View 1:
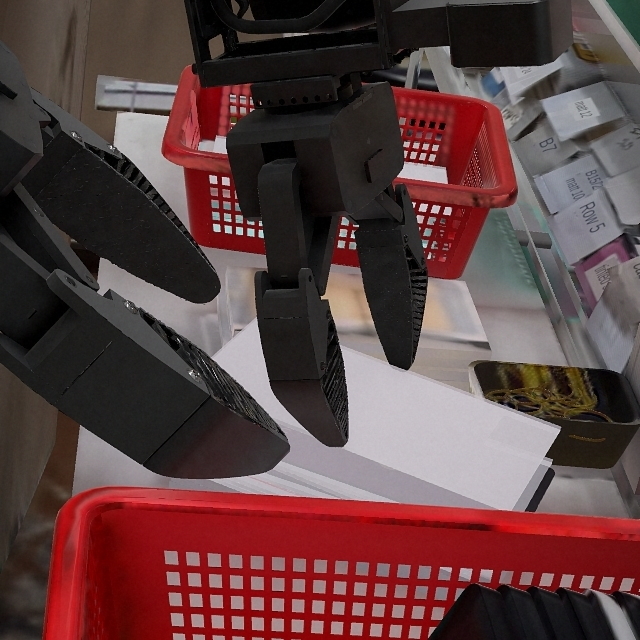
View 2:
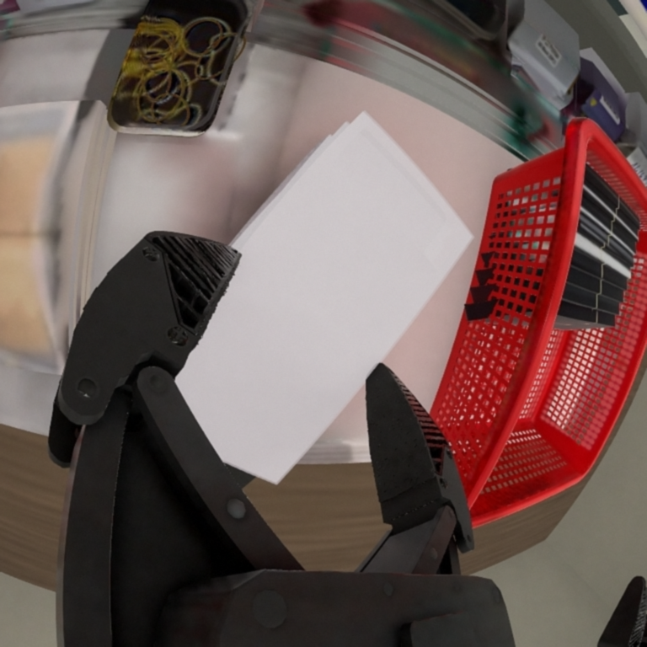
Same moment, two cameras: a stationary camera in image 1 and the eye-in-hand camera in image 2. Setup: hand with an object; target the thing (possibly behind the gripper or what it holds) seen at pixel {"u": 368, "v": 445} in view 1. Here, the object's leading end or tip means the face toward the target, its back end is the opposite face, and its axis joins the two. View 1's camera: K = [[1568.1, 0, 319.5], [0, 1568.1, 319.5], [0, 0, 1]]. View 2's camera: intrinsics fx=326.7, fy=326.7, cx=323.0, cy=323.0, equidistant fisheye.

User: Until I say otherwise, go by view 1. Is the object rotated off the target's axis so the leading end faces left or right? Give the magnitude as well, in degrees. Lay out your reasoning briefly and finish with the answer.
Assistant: Leading end at [374, 408]
10 mm back along its center line: [377, 392]
If it were straight, that would be at [377, 391]
The difference has a component of 0.6 px right
At about 1.98 px/mm, that's 0.6 / 1.98 = 0.3 mm
Its back end leans asin(0.3 / 10) = 2° that way, so its leading end points left
Answer: left, 2°
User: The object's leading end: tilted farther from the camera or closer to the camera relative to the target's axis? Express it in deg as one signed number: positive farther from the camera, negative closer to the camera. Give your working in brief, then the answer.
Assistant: Leading end at [374, 408]
10 mm back along its center line: [377, 392]
If it were straight, that would be at [377, 391]
The difference has a component of 0.2 px closer to the camera
At about 0.99 px/mm, that's 0.2 / 0.99 = 0.2 mm
Its back end leans asin(0.2 / 10) = 1° that way, so its leading end points farther from the camera
Answer: 1
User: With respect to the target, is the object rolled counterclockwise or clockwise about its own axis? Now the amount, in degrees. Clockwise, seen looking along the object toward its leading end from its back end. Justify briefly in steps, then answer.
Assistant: Across its leading end, its midline runs from [222, 350] to [536, 470]
Matched to the target, that would run from [220, 351] to [537, 468]
So it's rolled about 1° clockwise
Answer: clockwise, 1°
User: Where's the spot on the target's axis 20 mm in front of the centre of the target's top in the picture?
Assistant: [374, 412]
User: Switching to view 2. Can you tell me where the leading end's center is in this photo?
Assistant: [313, 316]
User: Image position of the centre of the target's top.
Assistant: [304, 304]
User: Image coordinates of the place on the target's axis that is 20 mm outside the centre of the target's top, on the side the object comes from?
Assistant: [314, 315]
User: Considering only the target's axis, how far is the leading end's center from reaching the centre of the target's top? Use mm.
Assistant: 21.5 mm
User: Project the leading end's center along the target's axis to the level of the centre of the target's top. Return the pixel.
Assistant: [303, 304]
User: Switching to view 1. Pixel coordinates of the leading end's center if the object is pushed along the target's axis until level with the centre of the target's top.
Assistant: [367, 443]
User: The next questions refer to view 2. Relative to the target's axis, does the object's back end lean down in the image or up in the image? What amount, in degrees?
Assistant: up, 1°
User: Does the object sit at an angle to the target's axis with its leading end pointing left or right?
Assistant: left
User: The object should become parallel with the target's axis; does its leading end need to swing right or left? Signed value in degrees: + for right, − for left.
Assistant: 2
